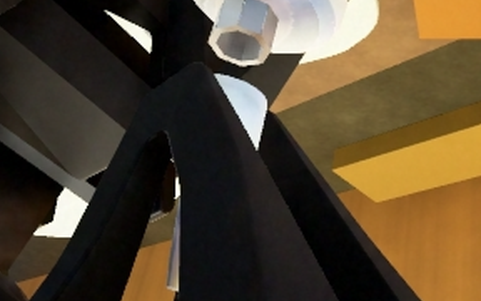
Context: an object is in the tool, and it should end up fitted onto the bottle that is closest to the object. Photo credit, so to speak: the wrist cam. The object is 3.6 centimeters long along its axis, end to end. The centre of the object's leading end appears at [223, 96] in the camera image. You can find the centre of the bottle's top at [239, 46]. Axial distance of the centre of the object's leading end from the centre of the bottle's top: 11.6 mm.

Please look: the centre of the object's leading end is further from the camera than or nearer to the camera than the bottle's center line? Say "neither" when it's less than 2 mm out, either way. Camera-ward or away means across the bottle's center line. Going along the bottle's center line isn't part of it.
neither
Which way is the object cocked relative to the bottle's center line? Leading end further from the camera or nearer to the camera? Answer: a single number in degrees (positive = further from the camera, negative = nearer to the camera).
-6.5
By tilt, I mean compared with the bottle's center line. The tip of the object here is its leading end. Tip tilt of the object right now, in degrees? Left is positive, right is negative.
+1.8°
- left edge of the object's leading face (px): [180, 85]
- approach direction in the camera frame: [0.20, -0.75, 0.63]
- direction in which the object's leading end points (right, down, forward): [0.20, -0.82, 0.53]
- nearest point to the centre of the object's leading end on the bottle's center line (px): [224, 94]
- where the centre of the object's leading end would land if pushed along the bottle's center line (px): [238, 48]
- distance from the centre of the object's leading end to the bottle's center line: 1 mm
